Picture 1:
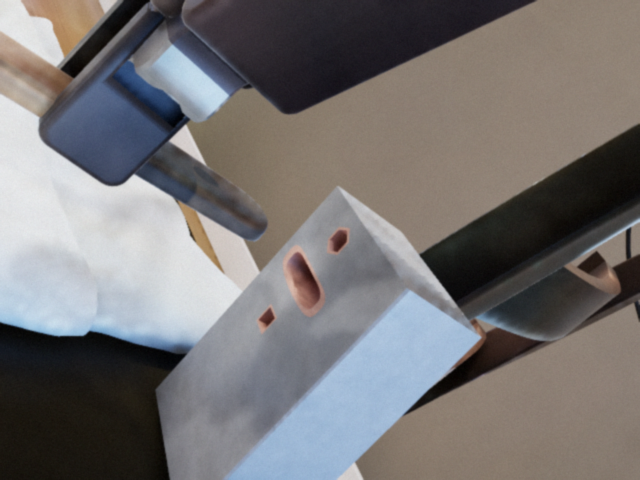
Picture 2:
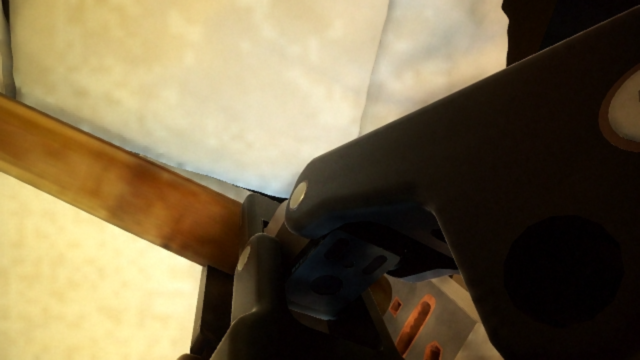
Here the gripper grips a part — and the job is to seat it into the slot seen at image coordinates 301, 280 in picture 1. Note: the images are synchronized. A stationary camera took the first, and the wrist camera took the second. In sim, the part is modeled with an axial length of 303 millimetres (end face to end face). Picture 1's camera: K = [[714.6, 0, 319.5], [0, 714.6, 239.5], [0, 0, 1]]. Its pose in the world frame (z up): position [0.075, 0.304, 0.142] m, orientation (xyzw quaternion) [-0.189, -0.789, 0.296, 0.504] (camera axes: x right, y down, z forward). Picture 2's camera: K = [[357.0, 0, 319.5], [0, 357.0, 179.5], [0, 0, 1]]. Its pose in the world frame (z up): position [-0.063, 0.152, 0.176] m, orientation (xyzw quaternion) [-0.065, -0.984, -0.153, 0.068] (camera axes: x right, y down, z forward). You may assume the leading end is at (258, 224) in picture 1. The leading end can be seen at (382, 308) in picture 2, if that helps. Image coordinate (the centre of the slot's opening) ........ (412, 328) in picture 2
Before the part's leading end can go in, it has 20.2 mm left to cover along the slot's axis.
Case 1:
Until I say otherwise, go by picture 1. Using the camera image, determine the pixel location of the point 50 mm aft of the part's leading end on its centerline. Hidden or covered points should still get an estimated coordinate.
(96, 124)
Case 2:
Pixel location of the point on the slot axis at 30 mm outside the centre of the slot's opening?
(219, 231)
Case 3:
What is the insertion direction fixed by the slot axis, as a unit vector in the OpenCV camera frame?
[0.70, 0.46, 0.55]
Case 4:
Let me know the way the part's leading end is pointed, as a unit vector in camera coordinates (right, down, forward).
[0.70, 0.45, 0.55]
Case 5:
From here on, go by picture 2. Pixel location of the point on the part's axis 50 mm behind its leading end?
(257, 250)
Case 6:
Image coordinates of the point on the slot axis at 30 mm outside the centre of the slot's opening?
(348, 300)
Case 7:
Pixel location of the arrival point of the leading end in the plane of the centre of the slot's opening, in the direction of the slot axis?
(425, 327)
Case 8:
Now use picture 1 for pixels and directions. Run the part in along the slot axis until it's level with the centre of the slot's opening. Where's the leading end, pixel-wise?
(310, 257)
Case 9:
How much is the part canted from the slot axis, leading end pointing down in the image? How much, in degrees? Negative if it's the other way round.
0
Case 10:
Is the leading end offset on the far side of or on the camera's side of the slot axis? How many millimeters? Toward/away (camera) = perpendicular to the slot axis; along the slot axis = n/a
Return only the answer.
far side, 2 mm
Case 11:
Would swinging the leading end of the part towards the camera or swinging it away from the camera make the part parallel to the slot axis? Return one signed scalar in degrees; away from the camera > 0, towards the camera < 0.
+1
